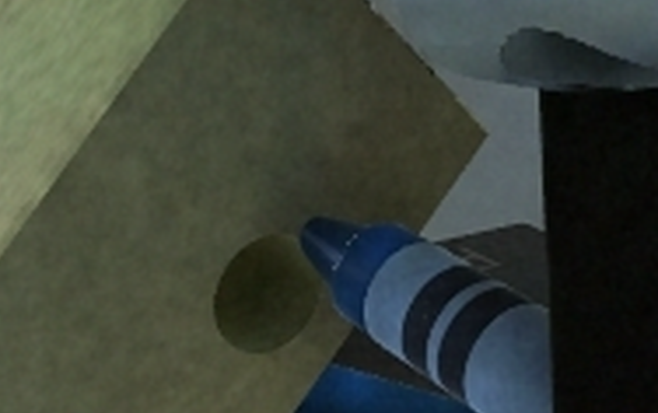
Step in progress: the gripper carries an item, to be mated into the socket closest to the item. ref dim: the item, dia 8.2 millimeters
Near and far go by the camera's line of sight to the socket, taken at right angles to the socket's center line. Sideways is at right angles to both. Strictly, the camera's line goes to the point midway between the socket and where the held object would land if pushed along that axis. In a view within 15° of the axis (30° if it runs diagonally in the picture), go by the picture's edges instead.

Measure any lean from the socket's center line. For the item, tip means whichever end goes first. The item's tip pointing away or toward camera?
toward
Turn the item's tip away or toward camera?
away
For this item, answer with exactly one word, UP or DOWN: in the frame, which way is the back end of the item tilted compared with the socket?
DOWN
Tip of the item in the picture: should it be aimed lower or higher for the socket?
lower
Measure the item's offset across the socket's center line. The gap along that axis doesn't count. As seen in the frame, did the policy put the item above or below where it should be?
Above
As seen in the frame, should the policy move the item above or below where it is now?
Below
